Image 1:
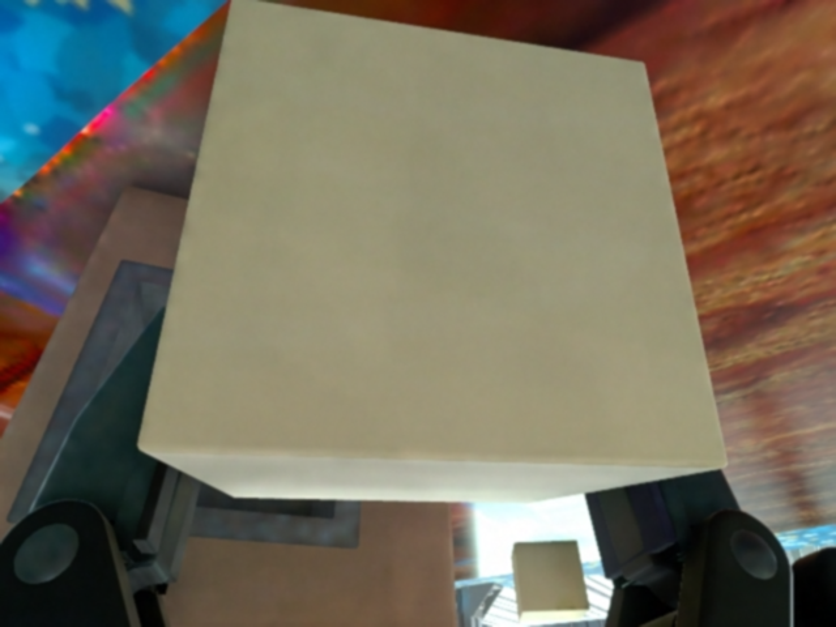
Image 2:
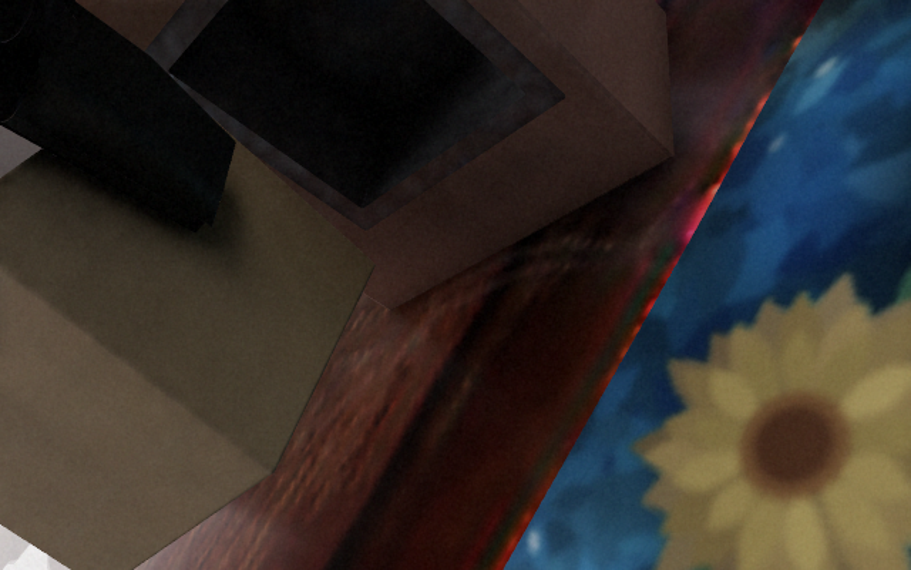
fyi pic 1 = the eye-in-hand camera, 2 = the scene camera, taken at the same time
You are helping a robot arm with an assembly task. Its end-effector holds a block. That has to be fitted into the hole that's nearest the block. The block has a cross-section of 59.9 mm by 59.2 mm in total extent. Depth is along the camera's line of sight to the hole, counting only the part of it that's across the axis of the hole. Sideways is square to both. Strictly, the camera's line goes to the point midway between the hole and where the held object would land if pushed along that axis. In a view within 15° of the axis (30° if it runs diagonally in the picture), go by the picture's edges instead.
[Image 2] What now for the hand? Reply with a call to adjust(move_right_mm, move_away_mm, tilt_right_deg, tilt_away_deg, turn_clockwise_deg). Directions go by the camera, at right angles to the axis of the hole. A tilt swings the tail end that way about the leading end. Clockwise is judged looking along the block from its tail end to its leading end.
adjust(16.8, -28.9, 10, 14, 2)
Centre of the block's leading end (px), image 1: (391, 359)
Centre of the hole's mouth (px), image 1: (230, 391)
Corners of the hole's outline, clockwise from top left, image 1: (139, 280), (350, 322), (334, 519), (53, 493)
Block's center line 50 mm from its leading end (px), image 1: (436, 248)
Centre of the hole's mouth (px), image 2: (342, 82)
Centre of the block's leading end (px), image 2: (198, 248)
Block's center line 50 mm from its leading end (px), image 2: (71, 397)
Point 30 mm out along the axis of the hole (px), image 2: (312, 172)
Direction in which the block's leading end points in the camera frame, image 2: [0.18, -0.56, 0.80]
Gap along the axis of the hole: 3.8 cm
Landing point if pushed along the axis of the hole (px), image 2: (246, 135)
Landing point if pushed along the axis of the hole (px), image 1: (349, 430)
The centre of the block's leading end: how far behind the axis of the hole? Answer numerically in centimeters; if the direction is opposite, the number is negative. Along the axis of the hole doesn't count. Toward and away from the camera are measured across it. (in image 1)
0.0
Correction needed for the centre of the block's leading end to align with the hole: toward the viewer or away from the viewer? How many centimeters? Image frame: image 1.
0.0 cm
